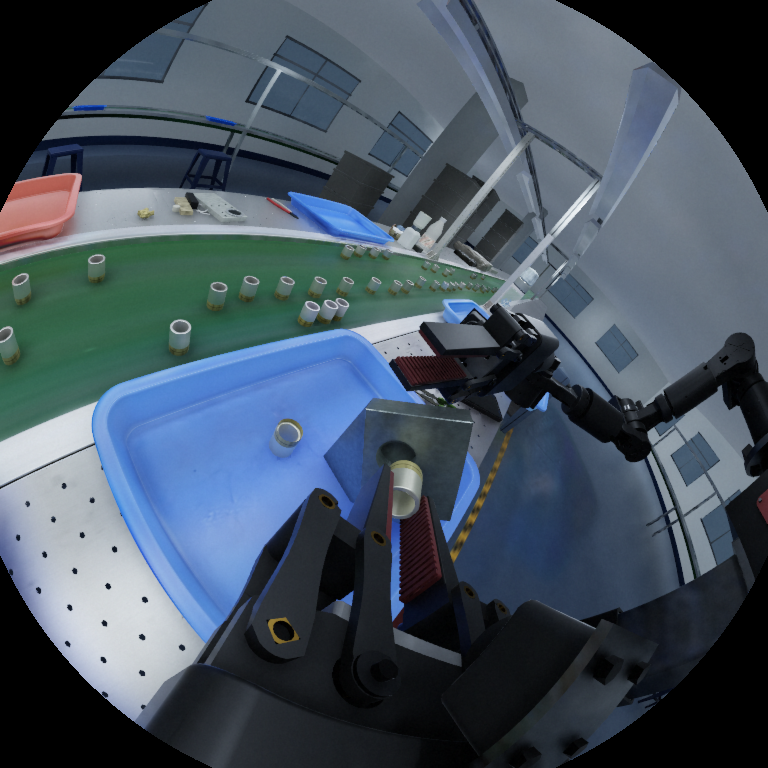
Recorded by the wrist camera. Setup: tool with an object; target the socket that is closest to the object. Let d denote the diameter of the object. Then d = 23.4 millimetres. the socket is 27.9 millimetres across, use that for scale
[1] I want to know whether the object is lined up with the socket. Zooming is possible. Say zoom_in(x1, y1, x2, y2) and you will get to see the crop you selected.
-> zoom_in(350, 420, 470, 540)
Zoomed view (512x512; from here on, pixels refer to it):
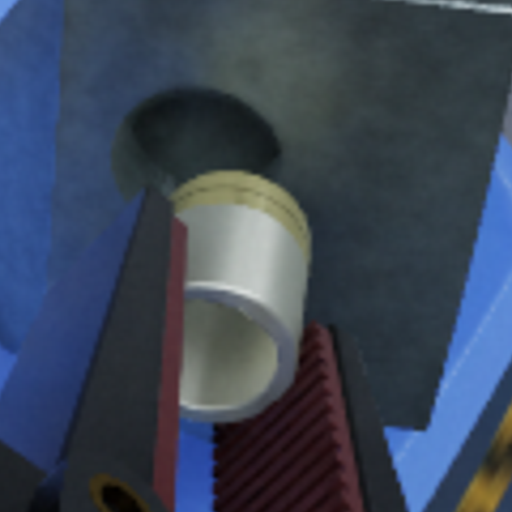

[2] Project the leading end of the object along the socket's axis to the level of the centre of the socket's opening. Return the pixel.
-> x=241, y=186

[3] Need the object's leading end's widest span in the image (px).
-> 155 px

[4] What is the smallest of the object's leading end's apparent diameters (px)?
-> 129 px

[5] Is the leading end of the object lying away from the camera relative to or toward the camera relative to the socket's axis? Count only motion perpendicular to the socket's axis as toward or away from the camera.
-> away

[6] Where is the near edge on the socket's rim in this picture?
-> x=212, y=89

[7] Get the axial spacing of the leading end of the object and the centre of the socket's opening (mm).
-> 15.9 mm

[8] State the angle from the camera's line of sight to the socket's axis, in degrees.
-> 29°

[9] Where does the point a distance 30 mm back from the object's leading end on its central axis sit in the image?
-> x=207, y=357

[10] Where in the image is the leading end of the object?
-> x=232, y=237

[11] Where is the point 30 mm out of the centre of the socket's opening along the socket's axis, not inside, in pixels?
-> x=169, y=265

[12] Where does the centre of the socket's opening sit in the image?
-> x=196, y=165

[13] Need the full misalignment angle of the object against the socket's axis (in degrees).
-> 1°
